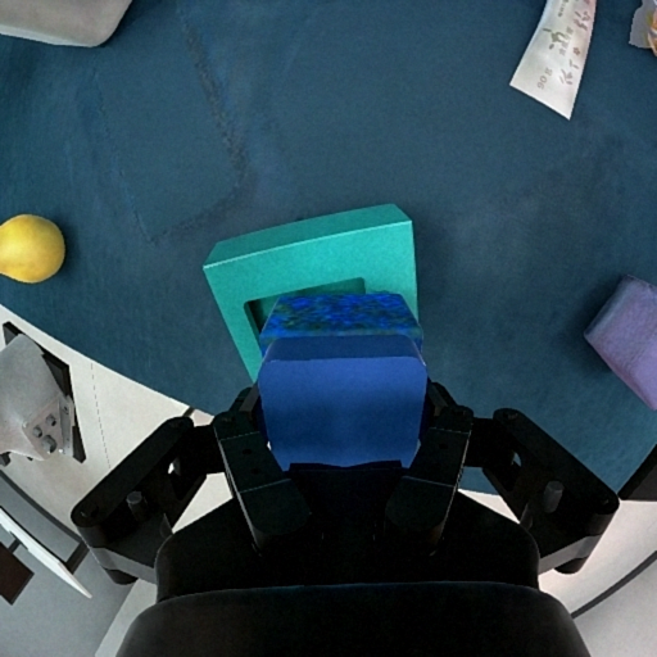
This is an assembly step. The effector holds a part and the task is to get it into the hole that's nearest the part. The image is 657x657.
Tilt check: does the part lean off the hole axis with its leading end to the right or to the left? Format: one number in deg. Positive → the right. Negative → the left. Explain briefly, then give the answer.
Leading end at (341, 351)
50 mm back along its center line: (343, 409)
If it were straight, that would be at (353, 426)
The difference has a component of 9.2 px to the left
At about 2.41 px/mm, that's 9.2 / 2.41 = 3.8 mm
Its rear end leans asin(3.8 / 50) = 4° that way, so its leading end points to the right
Answer: 4
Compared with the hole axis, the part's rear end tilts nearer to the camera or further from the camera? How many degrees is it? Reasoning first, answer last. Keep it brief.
If it were straight, the part would be seen about 40° from end-on
It's seen about 28° from end-on
Its rear end leans 40 - 28 = 12° nearer to the camera, so its leading end points further from the camera
Answer: nearer, 12°
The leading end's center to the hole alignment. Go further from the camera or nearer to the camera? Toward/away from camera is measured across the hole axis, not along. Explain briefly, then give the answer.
Leading end at (341, 351), hole at (315, 339)
Gap along the axis ≈ 11.3 mm
Pushed straight in, it lands at (339, 339)
Its miss has a component of 2.9 px further from the camera
Scale that way ≈ 1.41 px/mm
Offset = 2.9 / 1.41 = 2.1 mm
Answer: nearer
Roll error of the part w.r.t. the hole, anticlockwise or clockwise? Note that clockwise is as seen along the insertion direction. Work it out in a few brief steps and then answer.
Across its leading end, its midline runs from (281, 353) to (400, 350)
Matched to the hole, that would run from (283, 361) to (400, 341)
So it's rolled about 9° clockwise
Answer: clockwise
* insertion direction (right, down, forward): [-0.08, -0.58, 0.81]
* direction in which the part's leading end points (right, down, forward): [0.02, -0.41, 0.91]
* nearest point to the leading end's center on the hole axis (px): (316, 351)
